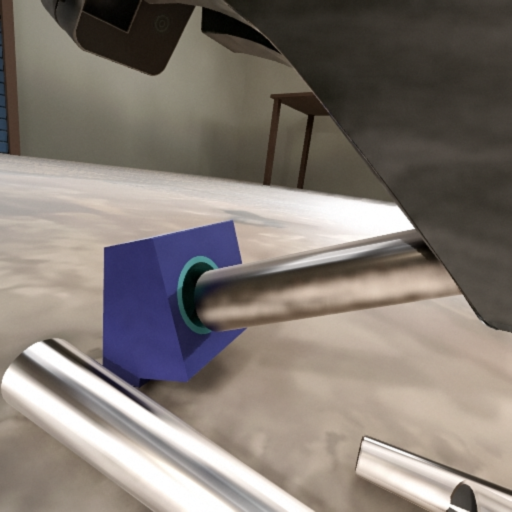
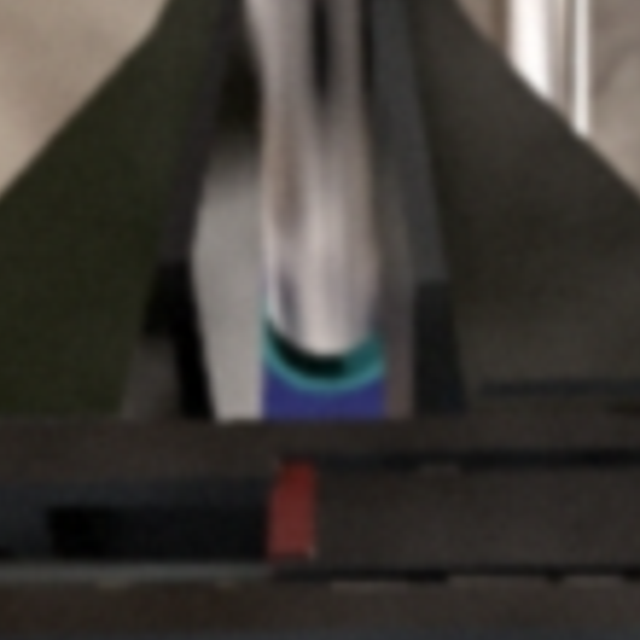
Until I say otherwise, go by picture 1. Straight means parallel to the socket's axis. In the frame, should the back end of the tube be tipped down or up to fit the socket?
down

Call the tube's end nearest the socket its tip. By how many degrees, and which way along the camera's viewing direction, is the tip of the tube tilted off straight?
6° away from the camera

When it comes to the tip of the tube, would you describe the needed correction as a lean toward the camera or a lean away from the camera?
Toward

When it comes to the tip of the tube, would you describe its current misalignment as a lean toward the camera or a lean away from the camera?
Away

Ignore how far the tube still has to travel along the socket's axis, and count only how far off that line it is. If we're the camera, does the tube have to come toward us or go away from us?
toward us

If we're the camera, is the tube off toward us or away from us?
away from us

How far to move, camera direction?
0.9 mm toward the camera.

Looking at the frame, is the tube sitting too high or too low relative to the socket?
Too low
